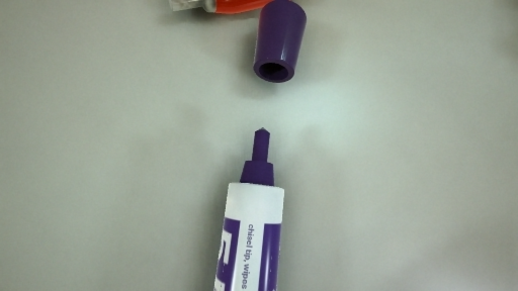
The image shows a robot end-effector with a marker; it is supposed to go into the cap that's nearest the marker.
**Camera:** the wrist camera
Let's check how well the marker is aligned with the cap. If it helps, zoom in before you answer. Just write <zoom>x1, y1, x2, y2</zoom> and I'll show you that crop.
<zoom>170, 20, 390, 240</zoom>
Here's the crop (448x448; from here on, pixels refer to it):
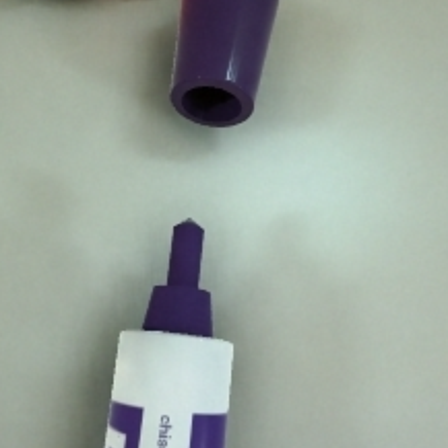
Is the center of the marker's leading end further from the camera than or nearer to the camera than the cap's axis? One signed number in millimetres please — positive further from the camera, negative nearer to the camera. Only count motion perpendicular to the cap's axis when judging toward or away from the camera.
-4.9
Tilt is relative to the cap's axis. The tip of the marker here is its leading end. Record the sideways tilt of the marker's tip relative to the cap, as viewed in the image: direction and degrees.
Left, 4°
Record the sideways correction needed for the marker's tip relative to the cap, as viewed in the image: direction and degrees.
Right, 4°
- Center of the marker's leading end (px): (190, 217)
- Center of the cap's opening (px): (211, 105)
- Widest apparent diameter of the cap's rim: 61 px
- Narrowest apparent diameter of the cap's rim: 35 px
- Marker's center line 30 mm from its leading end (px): (168, 413)
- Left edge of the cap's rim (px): (181, 100)
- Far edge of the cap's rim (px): (208, 121)
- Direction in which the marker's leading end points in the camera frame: [0.11, -0.97, 0.24]
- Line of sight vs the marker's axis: 71 degrees
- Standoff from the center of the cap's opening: 23.6 mm
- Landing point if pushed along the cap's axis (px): (213, 89)
